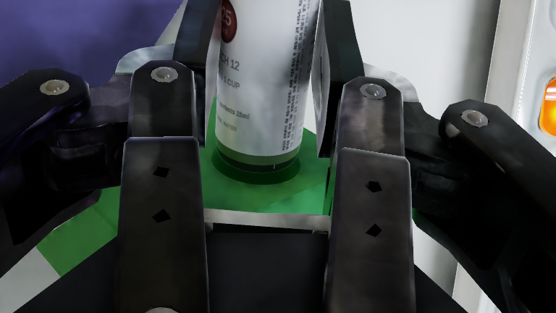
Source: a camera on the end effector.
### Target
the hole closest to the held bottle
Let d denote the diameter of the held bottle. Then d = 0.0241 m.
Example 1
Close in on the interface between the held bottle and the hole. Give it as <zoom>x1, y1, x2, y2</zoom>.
<zoom>150, 0, 400, 250</zoom>
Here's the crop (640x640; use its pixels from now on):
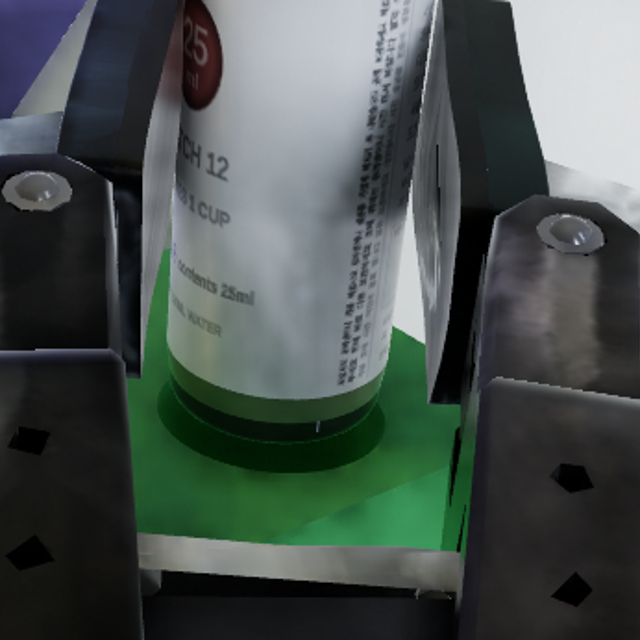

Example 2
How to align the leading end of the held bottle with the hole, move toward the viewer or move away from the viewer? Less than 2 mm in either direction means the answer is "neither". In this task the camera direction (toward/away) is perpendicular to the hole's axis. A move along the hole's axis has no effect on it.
neither

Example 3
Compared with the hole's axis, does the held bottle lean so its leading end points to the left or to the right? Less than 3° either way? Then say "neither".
neither

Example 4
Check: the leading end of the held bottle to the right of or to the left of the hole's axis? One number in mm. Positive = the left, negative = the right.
0.0

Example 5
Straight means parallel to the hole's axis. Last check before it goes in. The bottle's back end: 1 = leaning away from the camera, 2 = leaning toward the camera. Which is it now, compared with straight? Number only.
2

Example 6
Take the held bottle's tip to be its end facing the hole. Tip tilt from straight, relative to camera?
2° away from the camera.

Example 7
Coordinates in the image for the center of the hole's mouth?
(271, 411)

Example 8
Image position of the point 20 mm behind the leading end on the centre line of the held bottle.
(288, 232)

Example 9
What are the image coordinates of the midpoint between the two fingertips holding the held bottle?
(302, 71)

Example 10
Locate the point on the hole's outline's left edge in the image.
(157, 397)

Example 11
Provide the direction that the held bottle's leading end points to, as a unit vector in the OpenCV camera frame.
[-0.10, 0.85, 0.52]

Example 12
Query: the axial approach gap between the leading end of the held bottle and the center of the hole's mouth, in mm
1.6 mm

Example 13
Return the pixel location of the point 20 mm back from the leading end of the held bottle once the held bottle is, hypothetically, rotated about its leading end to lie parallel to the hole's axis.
(292, 229)

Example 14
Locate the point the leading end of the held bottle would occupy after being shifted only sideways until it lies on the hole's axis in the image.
(273, 398)

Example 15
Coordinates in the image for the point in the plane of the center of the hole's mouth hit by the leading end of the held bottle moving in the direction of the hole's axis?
(271, 408)
